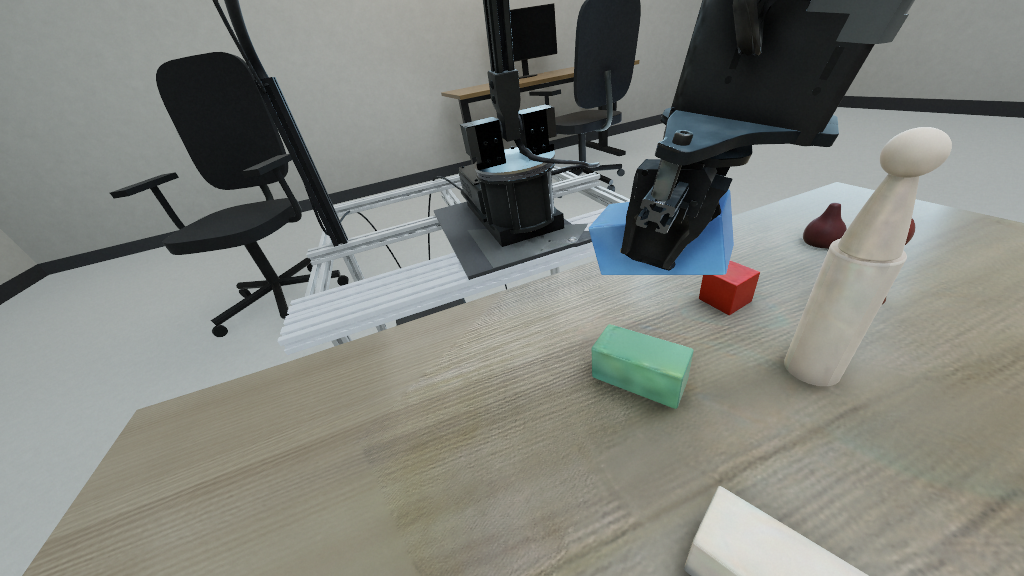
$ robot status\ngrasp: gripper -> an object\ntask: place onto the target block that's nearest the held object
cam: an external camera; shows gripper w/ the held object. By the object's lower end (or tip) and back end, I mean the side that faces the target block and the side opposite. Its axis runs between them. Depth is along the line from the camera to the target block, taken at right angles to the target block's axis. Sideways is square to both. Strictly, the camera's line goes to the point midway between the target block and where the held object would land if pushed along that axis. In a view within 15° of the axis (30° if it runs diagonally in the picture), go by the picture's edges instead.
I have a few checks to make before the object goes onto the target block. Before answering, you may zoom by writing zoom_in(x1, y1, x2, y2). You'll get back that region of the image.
zoom_in(450, 200, 770, 520)
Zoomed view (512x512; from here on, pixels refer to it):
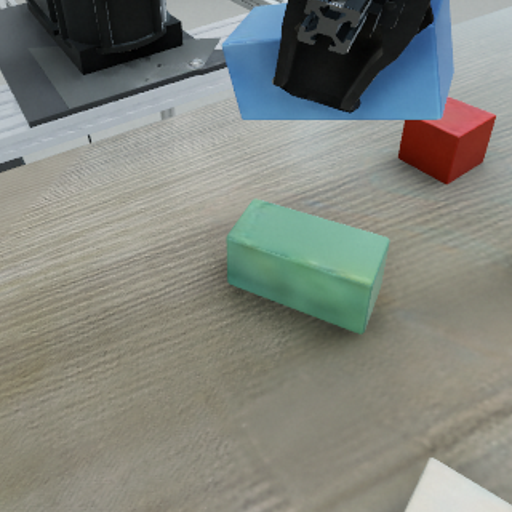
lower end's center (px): (342, 98)
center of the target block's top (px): (305, 236)
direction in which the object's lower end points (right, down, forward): [0.35, 0.82, 0.46]
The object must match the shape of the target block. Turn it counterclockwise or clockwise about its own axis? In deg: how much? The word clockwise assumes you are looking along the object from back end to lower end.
1° clockwise
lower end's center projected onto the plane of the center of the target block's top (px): (325, 258)
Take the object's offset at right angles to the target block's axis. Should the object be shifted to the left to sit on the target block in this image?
Yes
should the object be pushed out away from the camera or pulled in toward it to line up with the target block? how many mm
pushed out away from the camera, 10.7 mm
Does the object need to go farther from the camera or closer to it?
Farther from the camera, by 10.7 mm.
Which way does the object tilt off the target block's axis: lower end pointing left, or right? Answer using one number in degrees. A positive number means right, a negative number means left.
+13
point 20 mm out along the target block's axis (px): (308, 199)
